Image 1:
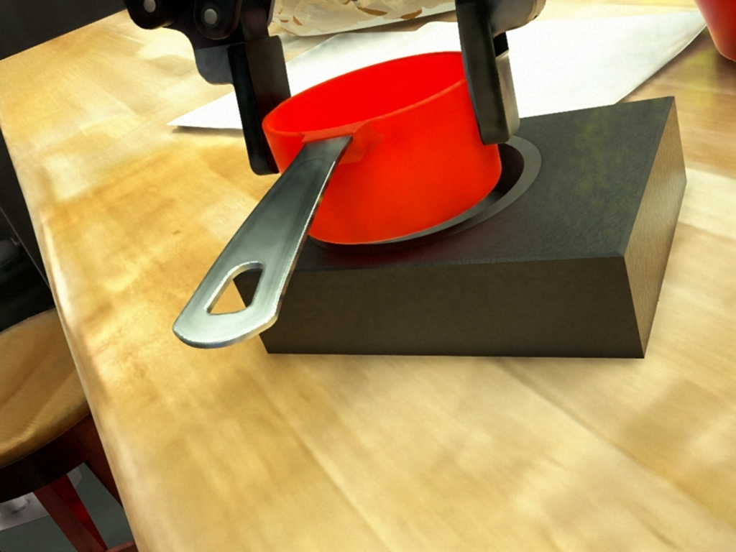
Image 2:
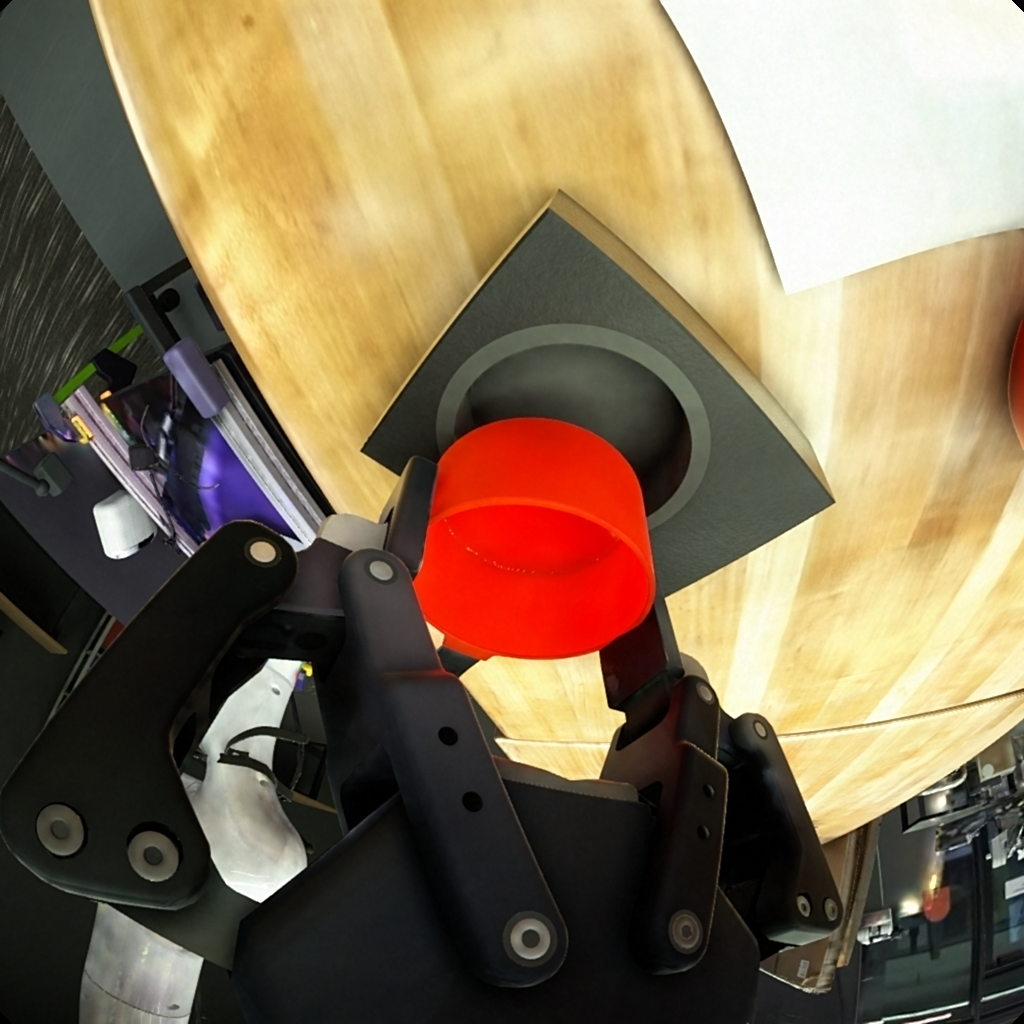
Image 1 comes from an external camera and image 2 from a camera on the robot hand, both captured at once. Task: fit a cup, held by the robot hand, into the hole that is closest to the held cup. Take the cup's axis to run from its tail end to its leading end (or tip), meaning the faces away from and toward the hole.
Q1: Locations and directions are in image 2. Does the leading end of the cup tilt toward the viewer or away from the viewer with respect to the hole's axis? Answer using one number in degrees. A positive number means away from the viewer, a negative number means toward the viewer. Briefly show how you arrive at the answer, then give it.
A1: If it were straight, the cup would be seen about 45° from end-on
It's seen about 42° from end-on
Its tail end leans 45 - 42 = 3° toward the viewer, so its leading end points away from the viewer
So: 3

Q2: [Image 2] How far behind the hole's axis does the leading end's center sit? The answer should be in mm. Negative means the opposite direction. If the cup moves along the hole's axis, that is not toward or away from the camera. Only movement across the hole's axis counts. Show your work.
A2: Image 2: leading end at (535, 503), hole at (571, 452)
Image 1: leading end at (400, 197), hole at (419, 187)
Let g be the gap along the axis, d the offset away from image 2's camera, and s the offset to the right in image 2
s ≈ -7.6 mm
In image 2 it looks 15.6 mm out along the axis: 0.62 g + 0.78 d + 0.04 s = 15.6
In image 1 it looks -1.0 mm out along the axis: 0.92 g - 0.39 d + 0.03 s = -1.0
Solving: g = 5.8 mm, d = 15.7 mm
So: 15.7

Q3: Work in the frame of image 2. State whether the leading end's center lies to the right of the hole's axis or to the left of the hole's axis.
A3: Left

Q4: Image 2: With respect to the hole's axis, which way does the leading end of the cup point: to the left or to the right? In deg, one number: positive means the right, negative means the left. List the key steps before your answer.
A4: Leading end at (535, 503)
30 mm back along its center line: (525, 586)
If it were straight, that would be at (519, 589)
The difference has a component of 5.6 px to the right
At about 4.1 px/mm, that's 5.6 / 4.1 = 1.4 mm
Its tail end leans asin(1.4 / 30) = 3° that way, so its leading end points to the left
So: -3

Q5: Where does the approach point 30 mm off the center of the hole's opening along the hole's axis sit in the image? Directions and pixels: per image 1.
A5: (390, 98)

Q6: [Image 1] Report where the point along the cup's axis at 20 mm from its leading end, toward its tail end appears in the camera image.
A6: (382, 133)

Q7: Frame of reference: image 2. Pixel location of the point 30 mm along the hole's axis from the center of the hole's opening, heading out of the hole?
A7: (561, 534)

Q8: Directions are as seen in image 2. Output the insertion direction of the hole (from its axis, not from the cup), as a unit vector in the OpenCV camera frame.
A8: [0.16, -0.71, 0.69]

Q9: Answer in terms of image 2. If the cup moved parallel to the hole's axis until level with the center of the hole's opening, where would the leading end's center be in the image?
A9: (538, 489)

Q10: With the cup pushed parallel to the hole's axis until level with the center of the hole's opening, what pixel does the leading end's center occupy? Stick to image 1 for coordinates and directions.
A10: (406, 215)
